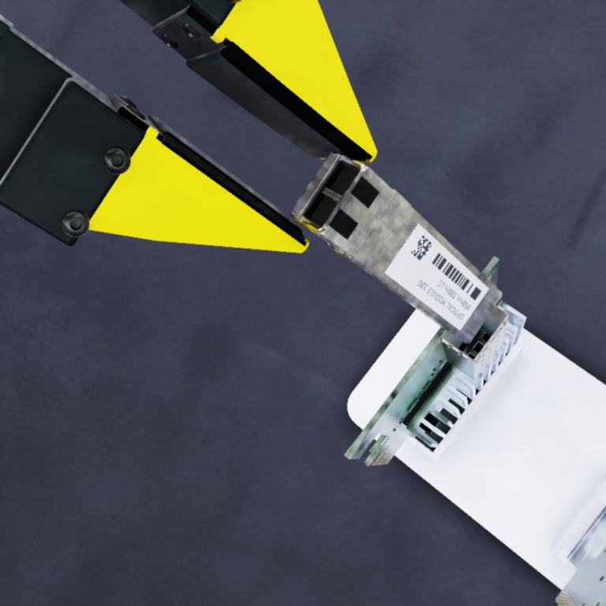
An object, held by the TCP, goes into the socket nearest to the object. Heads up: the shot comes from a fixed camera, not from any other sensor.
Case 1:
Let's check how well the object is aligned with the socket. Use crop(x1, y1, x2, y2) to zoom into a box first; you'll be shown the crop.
crop(306, 140, 606, 440)
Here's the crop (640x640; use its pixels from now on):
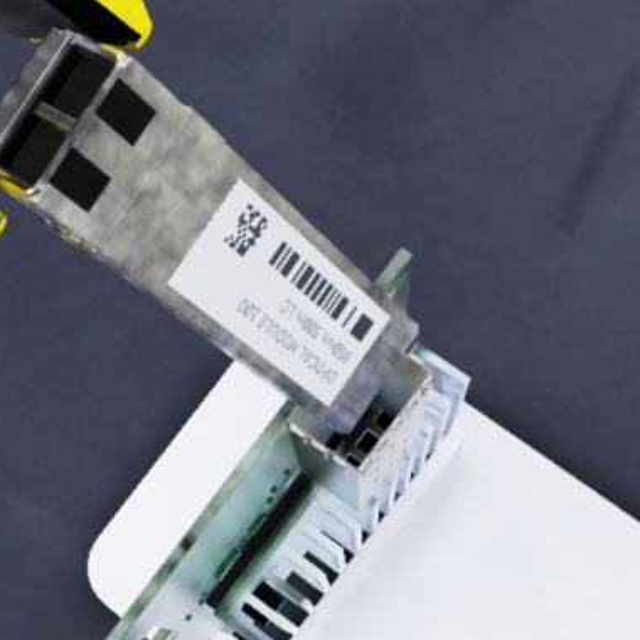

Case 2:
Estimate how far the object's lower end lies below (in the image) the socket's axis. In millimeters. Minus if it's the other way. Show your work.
Leading end at (355, 366), socket at (358, 396)
Gap along the axis ≈ 18.3 mm
Pushed straight in, it lands at (356, 396)
Its miss has a component of 0.5 px up in the image
Scale that way ≈ 8.49 px/mm
Offset = 0.5 / 8.49 = 0.1 mm
Answer: -0.1

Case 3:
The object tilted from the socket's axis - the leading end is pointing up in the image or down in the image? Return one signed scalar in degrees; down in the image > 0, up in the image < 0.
+12

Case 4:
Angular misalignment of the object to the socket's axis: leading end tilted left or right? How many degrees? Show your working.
Leading end at (355, 366)
50 mm back along its center line: (95, 150)
If it were straight, that would be at (351, 239)
The difference has a component of 258.1 px left
At about 13.03 px/mm, that's 258.1 / 13.03 = 19.8 mm
Its tail end leans asin(19.8 / 50) = 23° that way, so its leading end points right
Answer: 23° right

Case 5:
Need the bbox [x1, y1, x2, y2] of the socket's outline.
[287, 324, 430, 469]

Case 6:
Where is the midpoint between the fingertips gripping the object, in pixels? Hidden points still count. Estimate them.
(32, 116)

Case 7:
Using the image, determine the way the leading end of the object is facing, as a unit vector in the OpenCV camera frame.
[0.59, 0.36, 0.72]
